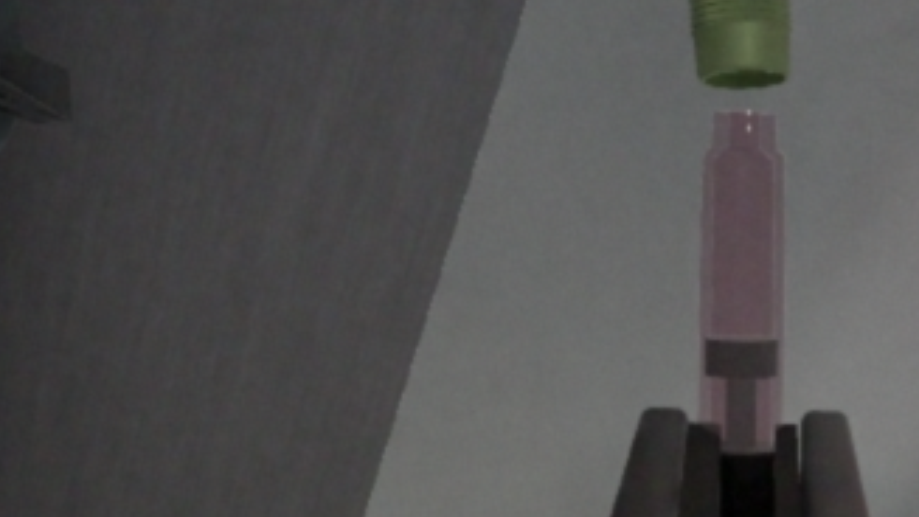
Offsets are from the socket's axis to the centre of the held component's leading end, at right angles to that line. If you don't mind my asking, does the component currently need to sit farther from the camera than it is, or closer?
farther

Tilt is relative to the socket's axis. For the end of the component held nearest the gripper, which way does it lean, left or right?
left

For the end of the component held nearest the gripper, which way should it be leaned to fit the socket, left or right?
right

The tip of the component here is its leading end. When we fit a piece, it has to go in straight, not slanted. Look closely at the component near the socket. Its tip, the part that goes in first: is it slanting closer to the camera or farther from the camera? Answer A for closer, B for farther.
A

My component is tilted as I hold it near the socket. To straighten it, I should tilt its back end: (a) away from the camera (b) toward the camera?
b
